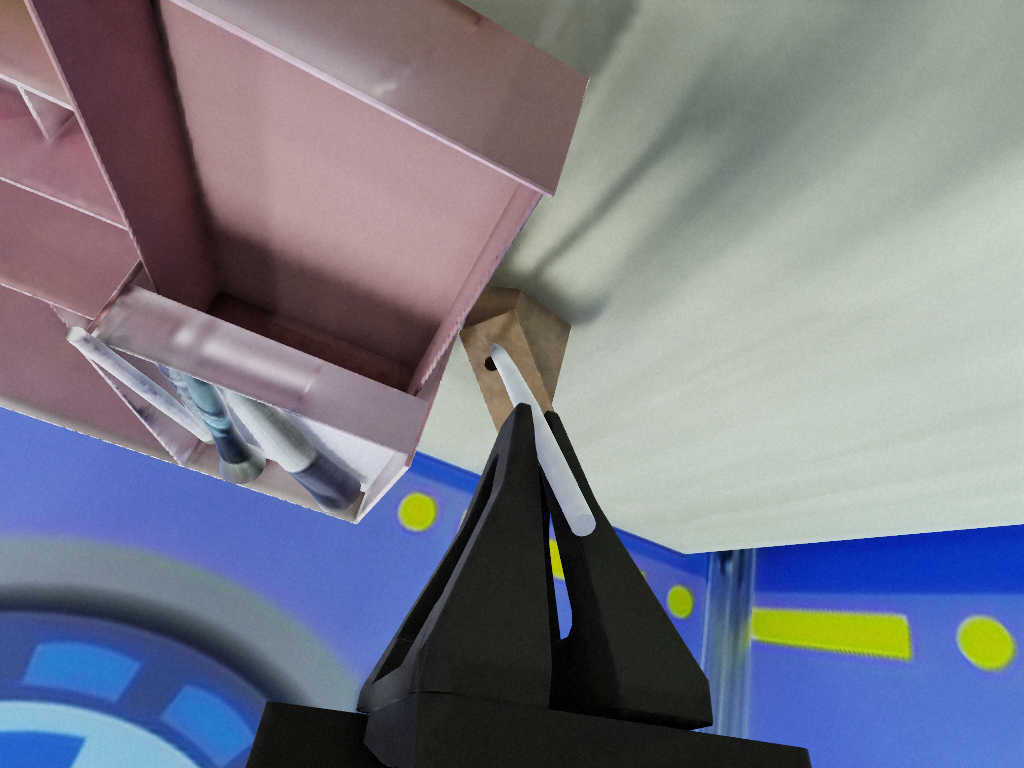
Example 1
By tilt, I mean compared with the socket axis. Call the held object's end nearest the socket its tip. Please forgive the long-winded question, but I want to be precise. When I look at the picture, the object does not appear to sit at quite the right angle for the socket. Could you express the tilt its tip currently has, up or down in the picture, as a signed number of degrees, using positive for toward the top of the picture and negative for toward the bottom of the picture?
+17°

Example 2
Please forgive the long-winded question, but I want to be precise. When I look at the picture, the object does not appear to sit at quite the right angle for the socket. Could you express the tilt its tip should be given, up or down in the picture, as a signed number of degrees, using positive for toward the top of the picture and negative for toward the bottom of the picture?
-17°

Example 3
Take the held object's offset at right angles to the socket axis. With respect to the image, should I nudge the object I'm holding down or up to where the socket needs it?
down

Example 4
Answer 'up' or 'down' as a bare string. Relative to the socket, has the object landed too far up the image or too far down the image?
up

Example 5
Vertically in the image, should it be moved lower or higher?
Lower

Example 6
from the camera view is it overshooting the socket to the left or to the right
to the right

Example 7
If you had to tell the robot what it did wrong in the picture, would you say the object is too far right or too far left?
I'd say it's too far right.

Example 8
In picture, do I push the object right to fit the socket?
No

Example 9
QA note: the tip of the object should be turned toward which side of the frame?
Right

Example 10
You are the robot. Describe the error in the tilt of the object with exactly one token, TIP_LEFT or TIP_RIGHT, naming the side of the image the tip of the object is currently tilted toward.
TIP_LEFT

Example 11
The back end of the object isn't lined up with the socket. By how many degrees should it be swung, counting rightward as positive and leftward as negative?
-7°
